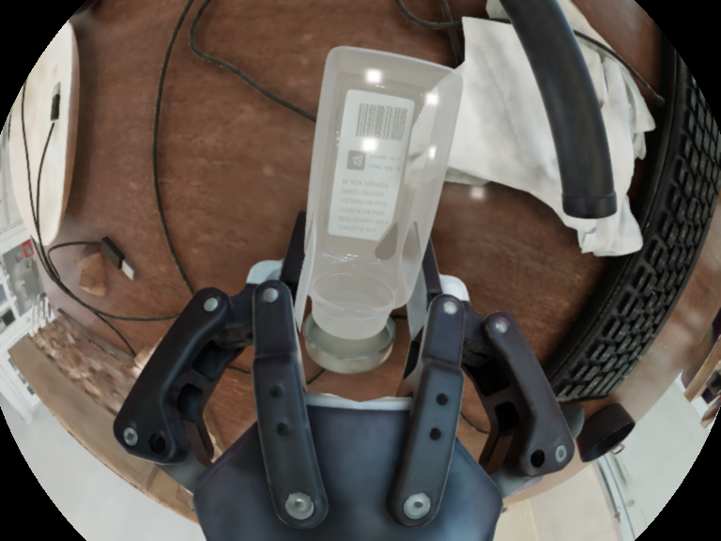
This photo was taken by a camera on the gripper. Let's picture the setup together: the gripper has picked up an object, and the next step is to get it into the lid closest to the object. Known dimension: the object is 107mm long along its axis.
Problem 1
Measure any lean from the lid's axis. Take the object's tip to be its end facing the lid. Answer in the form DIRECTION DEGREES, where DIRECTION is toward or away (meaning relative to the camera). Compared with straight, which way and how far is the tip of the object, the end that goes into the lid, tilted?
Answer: away 3.3

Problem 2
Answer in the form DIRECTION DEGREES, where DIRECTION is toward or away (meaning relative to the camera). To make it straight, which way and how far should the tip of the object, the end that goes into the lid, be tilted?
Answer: toward 3.3

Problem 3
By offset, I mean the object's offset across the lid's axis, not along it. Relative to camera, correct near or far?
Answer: Near

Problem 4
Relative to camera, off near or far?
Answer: Far

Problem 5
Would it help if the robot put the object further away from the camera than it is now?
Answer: No

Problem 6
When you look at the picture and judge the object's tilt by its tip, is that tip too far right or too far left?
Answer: The tip is too far left.

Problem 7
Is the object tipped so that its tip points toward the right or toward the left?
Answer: Its tip points toward the left.

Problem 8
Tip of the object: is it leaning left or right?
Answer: Left.
